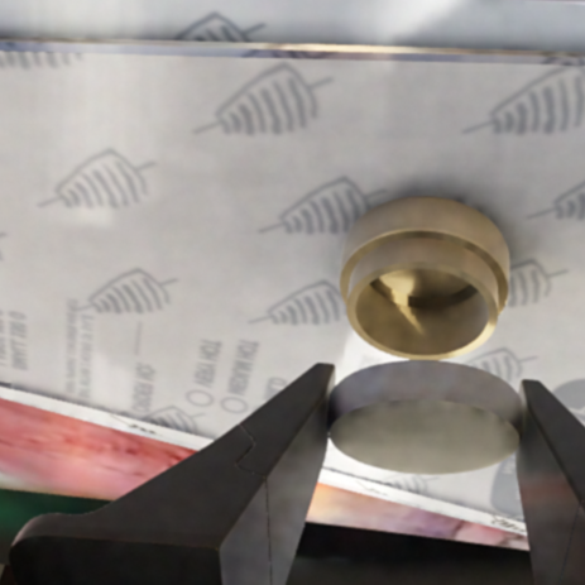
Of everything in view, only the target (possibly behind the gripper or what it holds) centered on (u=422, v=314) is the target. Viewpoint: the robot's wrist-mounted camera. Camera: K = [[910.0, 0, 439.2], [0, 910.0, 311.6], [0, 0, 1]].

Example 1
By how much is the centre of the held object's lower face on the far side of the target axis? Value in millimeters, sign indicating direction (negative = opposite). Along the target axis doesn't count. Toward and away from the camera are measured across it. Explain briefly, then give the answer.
Leading end at (425, 403), target at (422, 314)
Gap along the axis ≈ 23.8 mm
Pushed straight on, it lands at (430, 315)
Its miss has a component of 0.4 px farther from the camera
Scale that way ≈ 2.92 px/mm
Offset = 0.4 / 2.92 = 0.1 mm
Final answer: 0.1
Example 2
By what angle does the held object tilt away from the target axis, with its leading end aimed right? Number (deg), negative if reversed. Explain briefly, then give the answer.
Leading end at (425, 403)
10 mm back along its center line: (423, 449)
If it were straight, that would be at (423, 445)
The difference has a component of 0.7 px right
At about 5.05 px/mm, that's 0.7 / 5.05 = 0.1 mm
Its rear end leans asin(0.1 / 10) = 1° that way, so its leading end points left
Final answer: -1
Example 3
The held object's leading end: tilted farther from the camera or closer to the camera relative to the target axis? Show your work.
If it were straight, the held object would be seen about 55° from end-on
It's seen about 65° from end-on
Its rear end leans 65 - 55 = 10° farther from the camera, so its leading end points closer to the camera
Final answer: Closer
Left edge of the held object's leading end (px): (329, 399)
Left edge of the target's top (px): (345, 310)
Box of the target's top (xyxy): [346, 261, 498, 360]
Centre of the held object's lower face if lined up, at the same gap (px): (416, 402)
